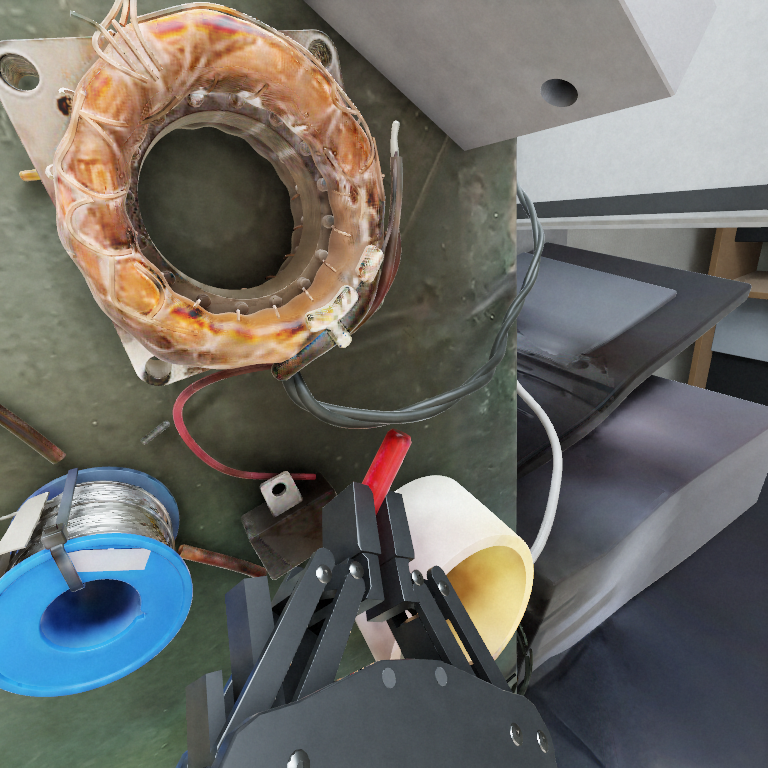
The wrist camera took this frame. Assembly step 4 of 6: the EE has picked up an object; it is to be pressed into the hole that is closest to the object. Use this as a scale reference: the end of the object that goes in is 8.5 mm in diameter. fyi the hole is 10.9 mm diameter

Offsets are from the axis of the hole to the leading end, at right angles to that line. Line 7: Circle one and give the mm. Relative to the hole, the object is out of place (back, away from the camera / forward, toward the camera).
Back, away from the camera, 3.3 mm
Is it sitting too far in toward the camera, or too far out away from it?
Too far out away from it
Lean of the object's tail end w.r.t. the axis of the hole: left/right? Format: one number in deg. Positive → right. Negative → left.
-1
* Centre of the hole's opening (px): (558, 93)
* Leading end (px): (401, 432)
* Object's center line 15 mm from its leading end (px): (381, 475)
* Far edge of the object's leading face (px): (402, 431)
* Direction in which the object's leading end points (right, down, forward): [0.43, -0.90, -0.07]
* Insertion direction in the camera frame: [0.41, -0.91, -0.07]
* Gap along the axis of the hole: 108.8 mm
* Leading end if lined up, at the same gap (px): (402, 435)
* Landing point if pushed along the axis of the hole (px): (553, 100)
